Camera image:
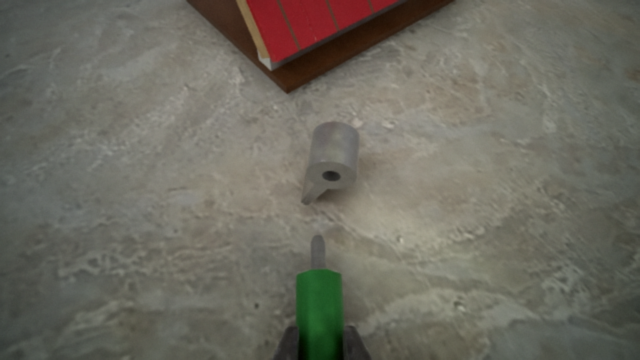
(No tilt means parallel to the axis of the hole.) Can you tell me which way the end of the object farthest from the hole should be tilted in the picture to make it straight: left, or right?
Left
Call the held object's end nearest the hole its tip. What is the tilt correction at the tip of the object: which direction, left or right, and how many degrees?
Right, 8°
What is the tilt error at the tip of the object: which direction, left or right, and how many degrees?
Left, 8°
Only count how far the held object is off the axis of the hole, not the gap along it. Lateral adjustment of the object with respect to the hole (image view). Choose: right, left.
Right
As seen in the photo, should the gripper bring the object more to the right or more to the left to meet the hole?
It should bring it more to the right.
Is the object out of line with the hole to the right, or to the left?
left
